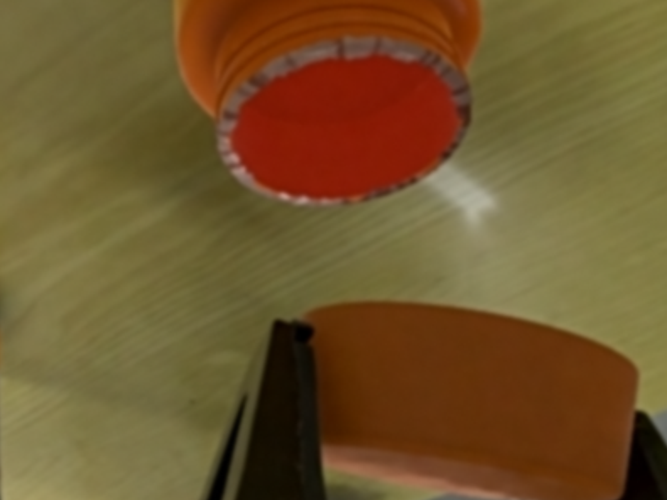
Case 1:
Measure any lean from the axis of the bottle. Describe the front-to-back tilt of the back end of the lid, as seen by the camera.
Leaning away from the camera

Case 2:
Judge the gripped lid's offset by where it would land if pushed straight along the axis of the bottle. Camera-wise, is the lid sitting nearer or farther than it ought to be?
farther

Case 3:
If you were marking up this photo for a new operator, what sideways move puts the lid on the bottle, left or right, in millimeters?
Left, 11 mm

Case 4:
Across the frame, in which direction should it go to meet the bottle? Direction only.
left

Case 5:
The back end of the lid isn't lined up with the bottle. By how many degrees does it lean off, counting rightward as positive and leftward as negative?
-21°
